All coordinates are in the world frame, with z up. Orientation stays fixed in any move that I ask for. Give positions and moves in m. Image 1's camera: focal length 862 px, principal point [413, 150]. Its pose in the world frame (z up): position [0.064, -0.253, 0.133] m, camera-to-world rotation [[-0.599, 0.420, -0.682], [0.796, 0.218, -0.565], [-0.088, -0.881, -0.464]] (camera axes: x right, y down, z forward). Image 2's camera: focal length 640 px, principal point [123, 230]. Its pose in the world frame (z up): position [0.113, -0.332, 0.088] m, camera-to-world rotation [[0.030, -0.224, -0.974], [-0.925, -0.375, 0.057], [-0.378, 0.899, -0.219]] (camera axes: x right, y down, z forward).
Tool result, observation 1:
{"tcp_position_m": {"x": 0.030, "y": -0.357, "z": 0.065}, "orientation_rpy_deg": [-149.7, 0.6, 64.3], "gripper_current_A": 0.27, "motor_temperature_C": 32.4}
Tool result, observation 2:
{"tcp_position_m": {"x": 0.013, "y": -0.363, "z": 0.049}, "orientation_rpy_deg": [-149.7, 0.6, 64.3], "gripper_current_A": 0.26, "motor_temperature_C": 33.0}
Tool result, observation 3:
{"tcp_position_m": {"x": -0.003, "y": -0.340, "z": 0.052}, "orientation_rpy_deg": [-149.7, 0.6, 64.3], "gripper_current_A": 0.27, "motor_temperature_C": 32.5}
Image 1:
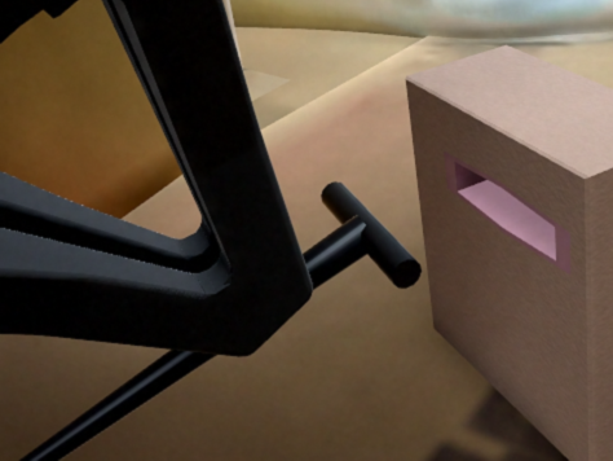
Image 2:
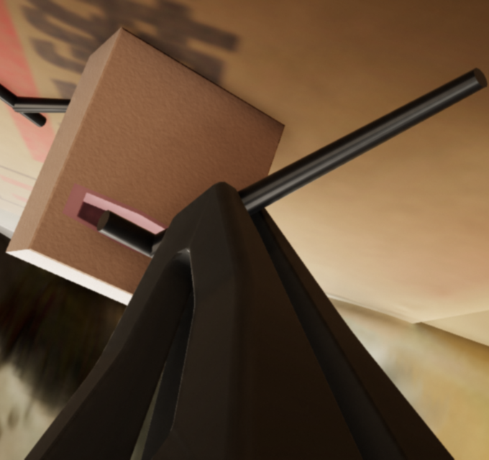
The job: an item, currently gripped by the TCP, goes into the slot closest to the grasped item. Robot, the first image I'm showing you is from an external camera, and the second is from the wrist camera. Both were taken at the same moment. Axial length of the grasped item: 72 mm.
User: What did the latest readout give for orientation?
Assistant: [-149.7, 0.6, 64.3]

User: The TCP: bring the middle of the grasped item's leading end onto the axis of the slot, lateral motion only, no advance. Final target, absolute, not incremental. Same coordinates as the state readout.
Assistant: {"x": -0.004, "y": -0.343, "z": 0.043}

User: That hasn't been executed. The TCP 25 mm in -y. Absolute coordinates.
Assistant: {"x": -0.003, "y": -0.365, "z": 0.052}

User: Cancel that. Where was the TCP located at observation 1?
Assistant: {"x": 0.030, "y": -0.357, "z": 0.065}
